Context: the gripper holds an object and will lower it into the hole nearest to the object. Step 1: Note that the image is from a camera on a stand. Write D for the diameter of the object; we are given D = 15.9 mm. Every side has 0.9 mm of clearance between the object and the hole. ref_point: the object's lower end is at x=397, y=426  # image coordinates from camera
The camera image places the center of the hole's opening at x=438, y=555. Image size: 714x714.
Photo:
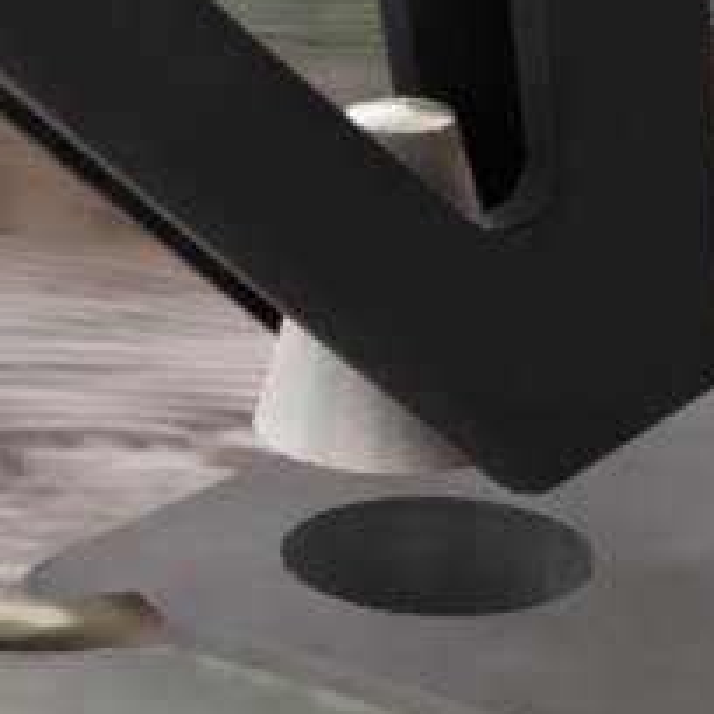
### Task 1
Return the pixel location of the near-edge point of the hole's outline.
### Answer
x=436, y=616
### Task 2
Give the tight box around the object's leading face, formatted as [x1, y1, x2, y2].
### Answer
[253, 373, 542, 480]
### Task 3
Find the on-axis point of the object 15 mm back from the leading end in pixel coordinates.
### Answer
x=398, y=172
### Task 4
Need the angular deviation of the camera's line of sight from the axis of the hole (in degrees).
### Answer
67.8 deg
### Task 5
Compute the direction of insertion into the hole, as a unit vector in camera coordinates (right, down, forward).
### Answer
[-0.05, 0.93, 0.37]
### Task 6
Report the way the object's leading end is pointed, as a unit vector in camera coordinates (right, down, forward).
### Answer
[-0.02, 0.93, 0.38]
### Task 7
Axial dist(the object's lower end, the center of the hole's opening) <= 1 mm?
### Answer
No
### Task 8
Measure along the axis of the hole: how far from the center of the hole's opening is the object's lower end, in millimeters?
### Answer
8 mm
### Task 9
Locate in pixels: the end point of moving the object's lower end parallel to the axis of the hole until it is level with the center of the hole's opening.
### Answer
x=392, y=565
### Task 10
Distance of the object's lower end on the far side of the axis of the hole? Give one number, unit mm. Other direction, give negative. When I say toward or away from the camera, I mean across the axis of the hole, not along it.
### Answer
-2
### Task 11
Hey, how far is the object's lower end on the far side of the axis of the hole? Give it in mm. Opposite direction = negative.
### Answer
-2
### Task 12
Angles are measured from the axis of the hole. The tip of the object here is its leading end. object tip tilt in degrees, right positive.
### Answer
1.9
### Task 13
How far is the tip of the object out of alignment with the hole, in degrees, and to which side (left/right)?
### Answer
1.9 degrees, right
